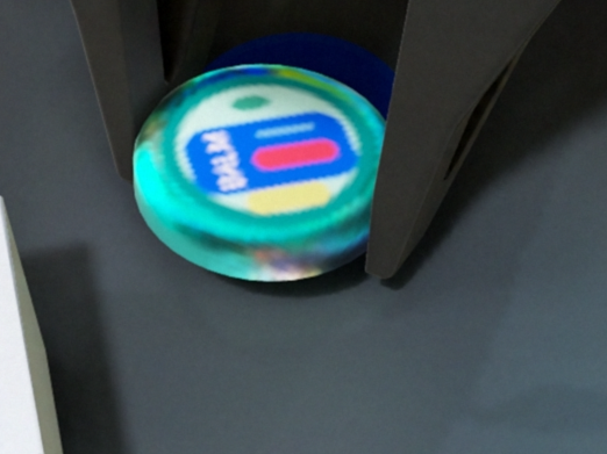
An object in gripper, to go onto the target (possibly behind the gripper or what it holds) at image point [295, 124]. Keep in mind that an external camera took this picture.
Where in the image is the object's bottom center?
(265, 181)
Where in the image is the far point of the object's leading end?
(259, 92)
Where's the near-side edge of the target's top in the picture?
(301, 225)
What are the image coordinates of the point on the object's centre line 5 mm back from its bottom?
(267, 156)
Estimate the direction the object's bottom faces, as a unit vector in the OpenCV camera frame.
[0.01, 0.70, 0.71]
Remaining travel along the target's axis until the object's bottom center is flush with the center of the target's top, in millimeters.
7 mm
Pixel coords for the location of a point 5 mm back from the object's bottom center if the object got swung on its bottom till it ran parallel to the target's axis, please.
(263, 160)
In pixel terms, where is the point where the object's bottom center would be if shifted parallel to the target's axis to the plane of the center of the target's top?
(267, 210)
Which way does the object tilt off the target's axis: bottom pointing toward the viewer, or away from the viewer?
Toward
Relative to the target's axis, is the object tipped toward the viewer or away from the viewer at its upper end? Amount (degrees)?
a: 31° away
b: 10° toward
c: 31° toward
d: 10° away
d
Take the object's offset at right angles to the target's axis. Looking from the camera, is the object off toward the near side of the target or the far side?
Near side
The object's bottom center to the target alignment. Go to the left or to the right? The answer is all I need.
Right
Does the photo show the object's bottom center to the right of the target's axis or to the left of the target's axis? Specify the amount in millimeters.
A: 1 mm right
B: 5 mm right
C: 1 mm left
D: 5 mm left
D
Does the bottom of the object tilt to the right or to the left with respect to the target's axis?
Left
